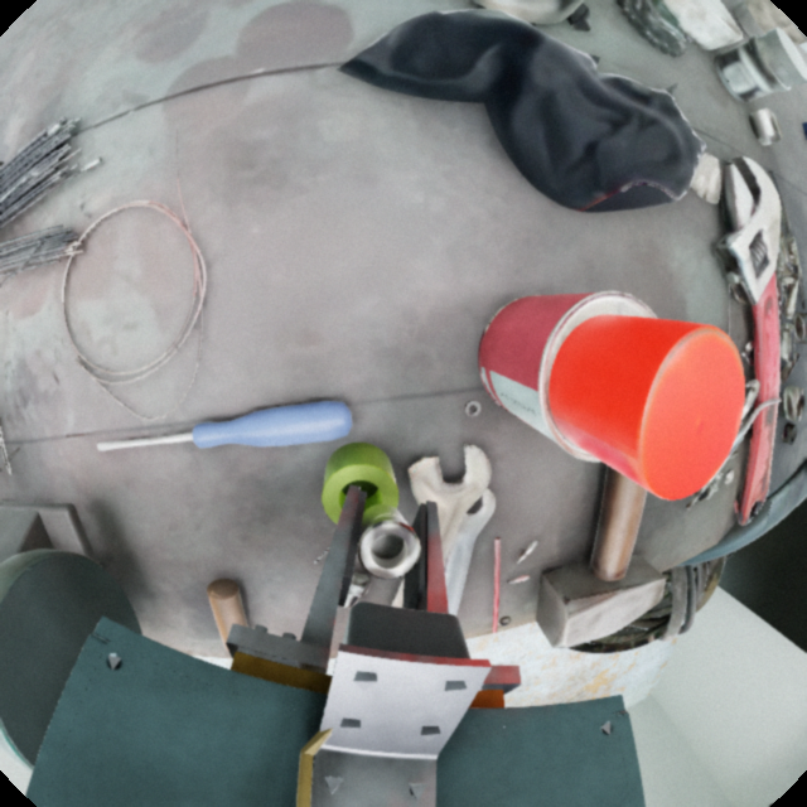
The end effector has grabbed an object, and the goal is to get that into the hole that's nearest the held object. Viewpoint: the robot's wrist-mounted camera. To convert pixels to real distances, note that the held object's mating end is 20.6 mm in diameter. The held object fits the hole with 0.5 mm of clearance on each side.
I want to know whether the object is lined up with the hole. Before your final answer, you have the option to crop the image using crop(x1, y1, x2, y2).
crop(280, 450, 470, 640)
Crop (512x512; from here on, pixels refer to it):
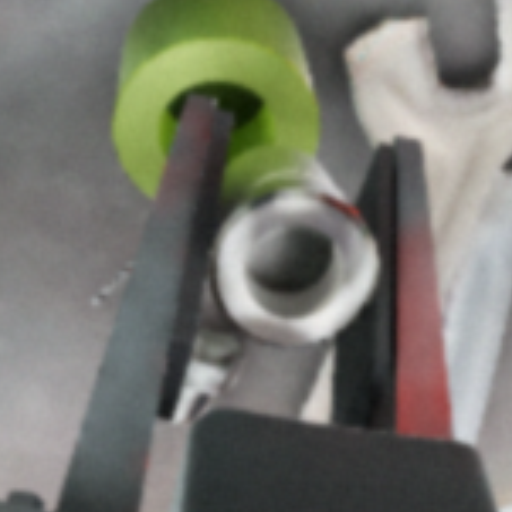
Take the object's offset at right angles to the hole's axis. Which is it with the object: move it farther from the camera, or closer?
Move it closer to the camera, 4 mm.
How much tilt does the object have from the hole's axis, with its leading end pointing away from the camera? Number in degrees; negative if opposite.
20.7
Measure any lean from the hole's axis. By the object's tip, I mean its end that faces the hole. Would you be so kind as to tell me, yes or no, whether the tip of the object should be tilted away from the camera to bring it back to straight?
No
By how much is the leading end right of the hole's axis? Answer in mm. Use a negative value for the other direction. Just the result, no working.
9
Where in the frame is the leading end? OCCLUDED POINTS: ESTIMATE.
(274, 203)
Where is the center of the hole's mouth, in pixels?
(216, 133)
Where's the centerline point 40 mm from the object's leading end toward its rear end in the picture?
(294, 262)
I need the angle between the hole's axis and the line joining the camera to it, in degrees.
28.2°
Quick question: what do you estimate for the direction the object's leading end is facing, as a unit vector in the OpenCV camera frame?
[-0.12, 0.12, 0.98]
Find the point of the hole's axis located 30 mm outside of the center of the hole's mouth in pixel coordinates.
(222, 221)
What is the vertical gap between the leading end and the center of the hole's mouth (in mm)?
20 mm
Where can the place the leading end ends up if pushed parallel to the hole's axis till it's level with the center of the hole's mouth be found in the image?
(265, 147)
